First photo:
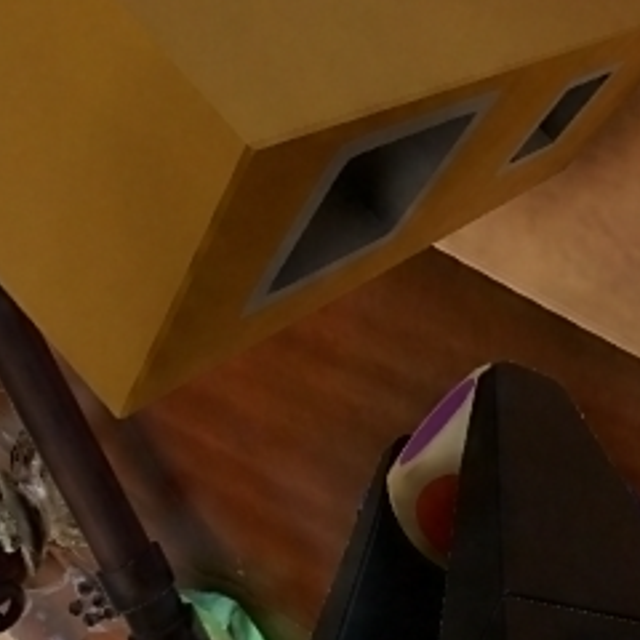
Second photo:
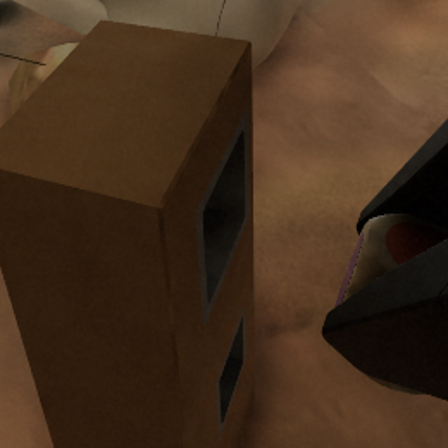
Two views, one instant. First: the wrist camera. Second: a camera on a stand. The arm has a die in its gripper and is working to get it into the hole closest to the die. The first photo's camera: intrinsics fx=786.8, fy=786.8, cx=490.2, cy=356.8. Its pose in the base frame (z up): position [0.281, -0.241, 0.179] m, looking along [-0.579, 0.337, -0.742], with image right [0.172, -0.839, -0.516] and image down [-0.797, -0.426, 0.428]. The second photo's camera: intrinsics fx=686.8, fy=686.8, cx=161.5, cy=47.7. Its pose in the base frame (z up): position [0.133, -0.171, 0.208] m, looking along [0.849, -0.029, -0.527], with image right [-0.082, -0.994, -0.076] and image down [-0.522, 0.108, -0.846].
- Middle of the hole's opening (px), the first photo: x=372, y=202
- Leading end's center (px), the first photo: x=436, y=420
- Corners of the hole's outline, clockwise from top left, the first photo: x=347, y=157, x=480, y=108, x=389, y=233, x=262, y=298
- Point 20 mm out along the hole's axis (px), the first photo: x=475, y=316
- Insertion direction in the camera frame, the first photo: [-0.67, -0.74, 0.04]
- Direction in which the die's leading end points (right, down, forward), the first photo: [-0.74, -0.66, -0.14]
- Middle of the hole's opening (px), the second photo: x=226, y=214
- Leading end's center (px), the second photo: x=348, y=273
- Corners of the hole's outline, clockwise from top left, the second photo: x=243, y=125, x=245, y=216, x=208, y=307, x=202, y=212
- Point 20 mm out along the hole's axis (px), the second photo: x=323, y=237
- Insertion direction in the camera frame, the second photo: [-0.92, -0.14, 0.36]
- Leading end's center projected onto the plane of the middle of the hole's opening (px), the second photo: x=205, y=237
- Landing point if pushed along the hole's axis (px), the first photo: x=305, y=273
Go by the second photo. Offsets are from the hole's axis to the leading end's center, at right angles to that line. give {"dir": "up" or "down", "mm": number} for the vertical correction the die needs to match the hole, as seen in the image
{"dir": "up", "mm": 5.2}
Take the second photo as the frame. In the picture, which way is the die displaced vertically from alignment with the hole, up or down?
Down
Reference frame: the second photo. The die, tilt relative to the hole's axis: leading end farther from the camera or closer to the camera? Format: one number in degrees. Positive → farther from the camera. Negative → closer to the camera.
-7.4
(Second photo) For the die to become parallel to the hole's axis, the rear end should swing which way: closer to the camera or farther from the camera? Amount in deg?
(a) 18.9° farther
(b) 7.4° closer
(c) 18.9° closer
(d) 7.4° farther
b
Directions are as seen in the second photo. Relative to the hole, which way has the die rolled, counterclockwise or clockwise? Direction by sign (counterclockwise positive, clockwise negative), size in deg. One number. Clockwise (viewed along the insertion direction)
-10.0
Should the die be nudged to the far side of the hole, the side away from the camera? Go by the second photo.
Yes
